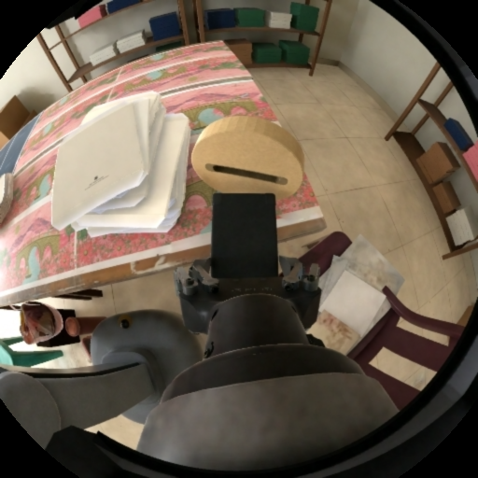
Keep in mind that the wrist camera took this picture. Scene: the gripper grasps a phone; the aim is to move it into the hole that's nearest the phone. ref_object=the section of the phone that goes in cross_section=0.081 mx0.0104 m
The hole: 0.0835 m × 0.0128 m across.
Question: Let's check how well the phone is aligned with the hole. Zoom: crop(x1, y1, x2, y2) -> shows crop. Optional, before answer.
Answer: crop(180, 130, 340, 290)
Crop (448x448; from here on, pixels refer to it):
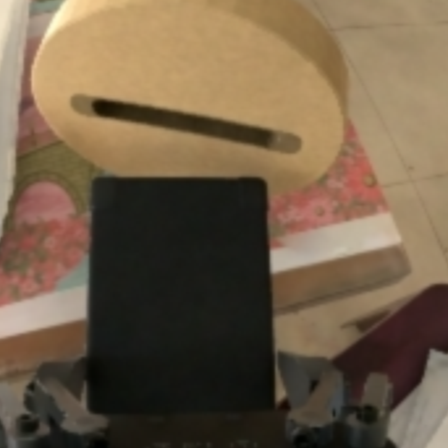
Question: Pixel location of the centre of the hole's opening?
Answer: (184, 122)
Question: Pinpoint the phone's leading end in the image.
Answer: (178, 176)
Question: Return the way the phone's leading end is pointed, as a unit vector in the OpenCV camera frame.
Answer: [-0.01, -0.98, 0.22]
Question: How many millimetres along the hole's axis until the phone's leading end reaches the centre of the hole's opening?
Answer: 15 mm
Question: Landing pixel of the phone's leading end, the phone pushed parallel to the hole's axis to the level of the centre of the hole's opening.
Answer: (185, 149)
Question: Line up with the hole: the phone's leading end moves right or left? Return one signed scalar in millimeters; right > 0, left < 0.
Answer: -4
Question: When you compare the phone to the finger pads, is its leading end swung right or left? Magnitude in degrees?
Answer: 1 degree right
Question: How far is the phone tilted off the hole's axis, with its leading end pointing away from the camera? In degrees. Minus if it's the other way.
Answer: -3
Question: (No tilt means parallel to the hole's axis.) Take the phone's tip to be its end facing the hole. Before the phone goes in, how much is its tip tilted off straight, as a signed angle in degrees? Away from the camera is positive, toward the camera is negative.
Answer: -3°
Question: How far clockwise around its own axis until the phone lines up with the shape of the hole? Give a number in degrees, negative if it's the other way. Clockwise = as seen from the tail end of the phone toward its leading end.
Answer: -1
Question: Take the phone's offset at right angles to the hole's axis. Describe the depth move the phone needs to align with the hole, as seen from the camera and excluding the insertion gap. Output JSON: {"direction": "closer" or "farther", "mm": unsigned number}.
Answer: {"direction": "closer", "mm": 22}
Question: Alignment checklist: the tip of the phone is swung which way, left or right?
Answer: left
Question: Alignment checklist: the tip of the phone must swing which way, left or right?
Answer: right
